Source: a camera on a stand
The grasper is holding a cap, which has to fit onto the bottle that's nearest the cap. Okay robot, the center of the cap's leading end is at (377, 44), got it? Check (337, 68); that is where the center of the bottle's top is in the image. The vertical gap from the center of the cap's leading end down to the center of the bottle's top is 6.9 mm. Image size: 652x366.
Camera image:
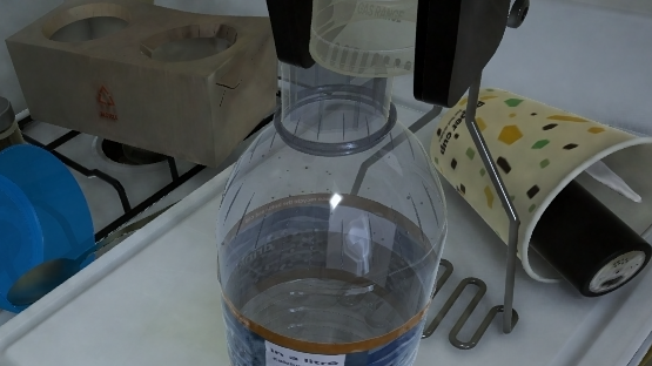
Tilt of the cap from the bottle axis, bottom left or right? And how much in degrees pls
0°

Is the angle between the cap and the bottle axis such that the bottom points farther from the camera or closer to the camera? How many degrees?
0°

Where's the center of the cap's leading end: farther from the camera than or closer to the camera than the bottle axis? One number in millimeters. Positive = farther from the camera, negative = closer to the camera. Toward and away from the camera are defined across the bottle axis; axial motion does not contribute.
-4.5
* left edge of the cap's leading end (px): (309, 46)
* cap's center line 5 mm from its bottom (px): (381, 19)
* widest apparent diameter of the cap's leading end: 140 px
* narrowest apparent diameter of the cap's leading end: 61 px
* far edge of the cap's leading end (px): (379, 16)
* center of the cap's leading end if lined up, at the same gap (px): (339, 36)
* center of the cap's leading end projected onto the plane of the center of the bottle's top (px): (373, 77)
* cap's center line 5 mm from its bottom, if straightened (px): (380, 19)
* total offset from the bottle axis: 9.1 mm
